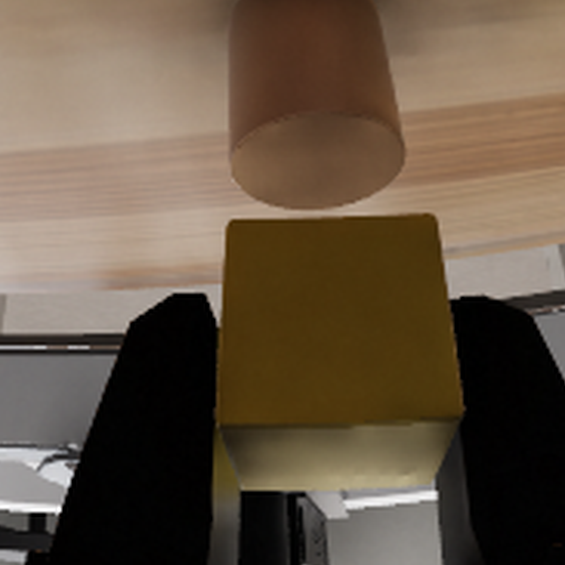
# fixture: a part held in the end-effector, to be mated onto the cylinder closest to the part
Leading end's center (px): (331, 272)
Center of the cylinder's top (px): (318, 167)
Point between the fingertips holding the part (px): (333, 334)
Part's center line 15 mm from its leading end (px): (335, 366)
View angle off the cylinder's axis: 57 degrees
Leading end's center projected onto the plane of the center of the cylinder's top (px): (320, 167)
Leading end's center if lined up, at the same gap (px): (330, 272)
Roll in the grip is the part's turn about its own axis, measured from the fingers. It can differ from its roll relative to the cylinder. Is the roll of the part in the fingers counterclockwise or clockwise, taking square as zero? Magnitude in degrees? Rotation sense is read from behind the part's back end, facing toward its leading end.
1 degree clockwise
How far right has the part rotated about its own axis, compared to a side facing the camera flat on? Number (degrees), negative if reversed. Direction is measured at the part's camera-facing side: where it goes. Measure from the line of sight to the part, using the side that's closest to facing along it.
2
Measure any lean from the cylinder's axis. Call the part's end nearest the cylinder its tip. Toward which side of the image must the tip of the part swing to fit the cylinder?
Left
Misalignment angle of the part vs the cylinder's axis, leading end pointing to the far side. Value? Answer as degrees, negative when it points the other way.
6
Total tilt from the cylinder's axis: 7 degrees
